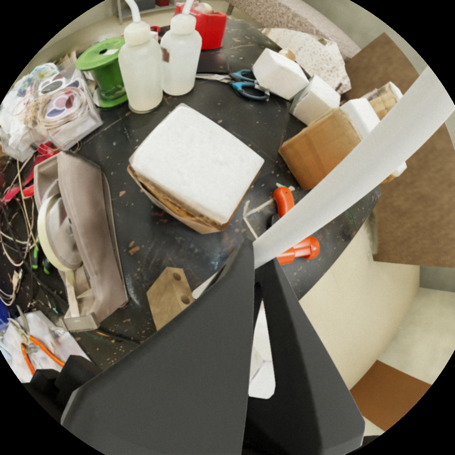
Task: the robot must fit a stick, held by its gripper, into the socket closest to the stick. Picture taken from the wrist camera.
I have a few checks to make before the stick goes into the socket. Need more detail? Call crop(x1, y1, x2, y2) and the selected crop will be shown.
crop(140, 220, 240, 320)
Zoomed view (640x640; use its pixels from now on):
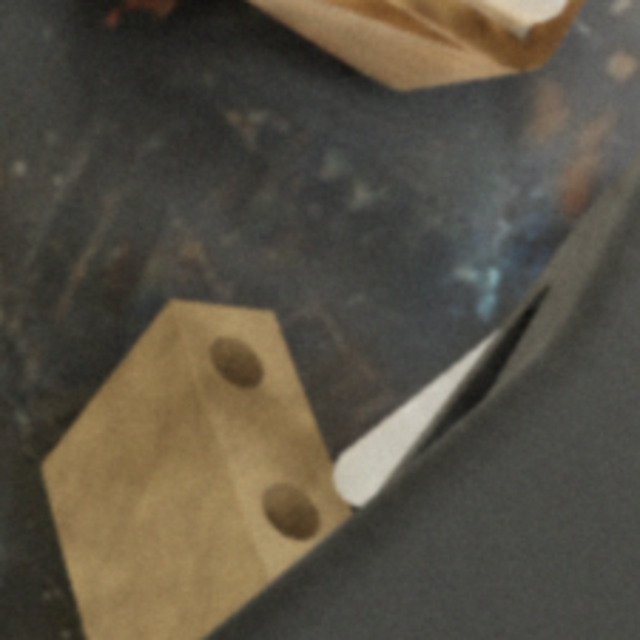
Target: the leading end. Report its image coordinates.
(363, 477)
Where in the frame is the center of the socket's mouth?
(291, 511)
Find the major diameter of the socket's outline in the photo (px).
67
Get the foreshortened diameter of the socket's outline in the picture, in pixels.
46
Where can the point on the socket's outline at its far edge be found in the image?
(308, 496)
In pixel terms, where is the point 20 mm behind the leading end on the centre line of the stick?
(391, 459)
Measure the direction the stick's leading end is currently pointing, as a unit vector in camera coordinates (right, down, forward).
[-0.37, 0.47, 0.80]
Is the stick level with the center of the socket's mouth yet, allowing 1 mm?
No
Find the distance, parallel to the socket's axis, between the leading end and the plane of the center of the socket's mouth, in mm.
10.4 mm
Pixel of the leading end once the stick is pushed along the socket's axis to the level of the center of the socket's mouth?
(329, 507)
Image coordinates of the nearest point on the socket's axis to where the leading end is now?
(324, 481)
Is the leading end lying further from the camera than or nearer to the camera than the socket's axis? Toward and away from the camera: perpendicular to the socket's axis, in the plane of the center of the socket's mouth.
Further
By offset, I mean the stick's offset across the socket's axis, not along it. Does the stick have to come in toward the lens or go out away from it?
in
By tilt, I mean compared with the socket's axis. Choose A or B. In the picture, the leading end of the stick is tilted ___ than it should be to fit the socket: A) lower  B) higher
B
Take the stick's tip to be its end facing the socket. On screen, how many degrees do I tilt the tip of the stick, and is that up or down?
2°, down
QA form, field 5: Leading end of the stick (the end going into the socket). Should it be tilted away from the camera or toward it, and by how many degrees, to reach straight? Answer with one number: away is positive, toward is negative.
-35°
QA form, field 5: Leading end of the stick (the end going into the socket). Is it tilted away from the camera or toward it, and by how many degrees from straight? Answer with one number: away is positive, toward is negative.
35°
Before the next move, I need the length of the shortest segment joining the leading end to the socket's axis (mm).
8.4
